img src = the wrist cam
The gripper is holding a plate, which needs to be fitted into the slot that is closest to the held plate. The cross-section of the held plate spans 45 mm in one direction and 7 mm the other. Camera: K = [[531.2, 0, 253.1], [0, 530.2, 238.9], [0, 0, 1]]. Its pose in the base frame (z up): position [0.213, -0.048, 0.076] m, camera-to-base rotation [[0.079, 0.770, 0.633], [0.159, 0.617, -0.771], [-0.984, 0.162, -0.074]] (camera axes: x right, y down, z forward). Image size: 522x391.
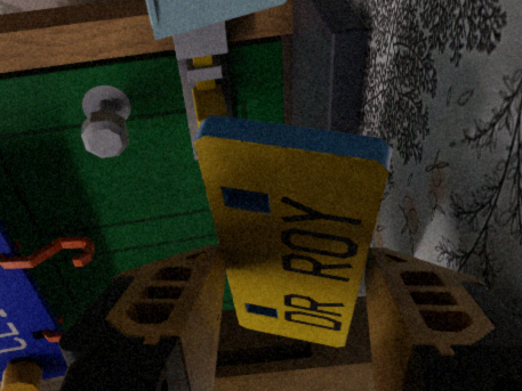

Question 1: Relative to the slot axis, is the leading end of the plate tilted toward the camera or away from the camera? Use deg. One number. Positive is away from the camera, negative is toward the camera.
12
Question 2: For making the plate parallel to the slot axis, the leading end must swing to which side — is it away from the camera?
no
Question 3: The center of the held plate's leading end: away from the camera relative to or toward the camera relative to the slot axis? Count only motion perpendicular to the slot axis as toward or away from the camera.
toward
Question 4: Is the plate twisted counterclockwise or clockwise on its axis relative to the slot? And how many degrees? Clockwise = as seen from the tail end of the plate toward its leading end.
clockwise, 19°
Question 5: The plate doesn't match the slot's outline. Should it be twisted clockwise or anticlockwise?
anticlockwise
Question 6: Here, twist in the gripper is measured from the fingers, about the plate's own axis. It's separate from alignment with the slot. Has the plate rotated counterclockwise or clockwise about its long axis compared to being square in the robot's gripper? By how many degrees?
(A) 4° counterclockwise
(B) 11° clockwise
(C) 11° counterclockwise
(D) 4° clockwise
B
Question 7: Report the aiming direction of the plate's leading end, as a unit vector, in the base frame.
[0.94, -0.35, -0.05]
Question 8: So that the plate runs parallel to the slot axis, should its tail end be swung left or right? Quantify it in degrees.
right, 1°
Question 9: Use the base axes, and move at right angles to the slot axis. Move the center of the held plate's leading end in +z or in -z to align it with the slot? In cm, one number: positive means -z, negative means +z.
-1.36
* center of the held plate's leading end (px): (292, 330)
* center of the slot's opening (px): (261, 354)
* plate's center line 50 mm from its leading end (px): (292, 279)
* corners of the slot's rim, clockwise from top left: (212, 352), (309, 342), (312, 357), (212, 367)
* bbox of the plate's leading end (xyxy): [243, 313, 343, 348]
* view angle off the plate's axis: 20°
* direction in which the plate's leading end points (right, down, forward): [0.07, 0.50, 0.86]
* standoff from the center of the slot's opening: 2.41 cm
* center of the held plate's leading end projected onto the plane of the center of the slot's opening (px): (292, 358)
